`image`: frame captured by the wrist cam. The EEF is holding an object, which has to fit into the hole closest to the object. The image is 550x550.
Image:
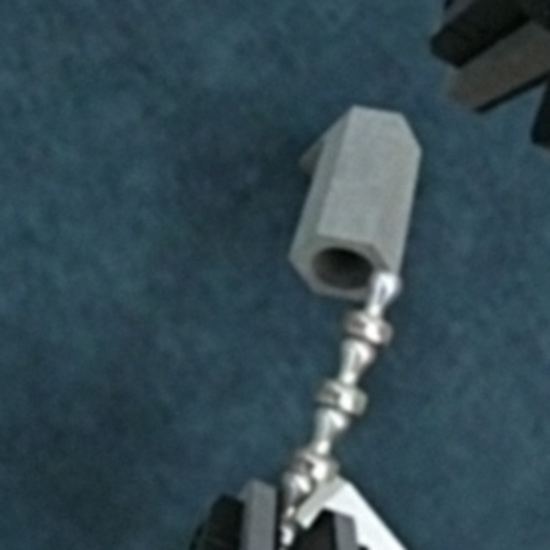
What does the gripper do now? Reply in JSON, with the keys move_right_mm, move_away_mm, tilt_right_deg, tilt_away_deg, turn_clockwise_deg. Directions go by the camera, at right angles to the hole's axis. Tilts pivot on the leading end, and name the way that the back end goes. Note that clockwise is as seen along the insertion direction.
{"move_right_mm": -10.4, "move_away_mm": 5.2, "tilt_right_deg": 9, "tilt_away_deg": -26, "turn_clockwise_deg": 0}
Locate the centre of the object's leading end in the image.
(388, 273)
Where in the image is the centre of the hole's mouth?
(342, 269)
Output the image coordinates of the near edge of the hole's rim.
(346, 248)
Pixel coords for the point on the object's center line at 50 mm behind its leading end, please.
(304, 482)
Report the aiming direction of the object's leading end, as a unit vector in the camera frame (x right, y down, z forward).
[0.38, -0.89, 0.25]
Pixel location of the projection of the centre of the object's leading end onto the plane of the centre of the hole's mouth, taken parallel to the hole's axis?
(389, 265)
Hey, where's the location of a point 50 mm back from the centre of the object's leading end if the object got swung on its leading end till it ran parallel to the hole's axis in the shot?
(345, 476)
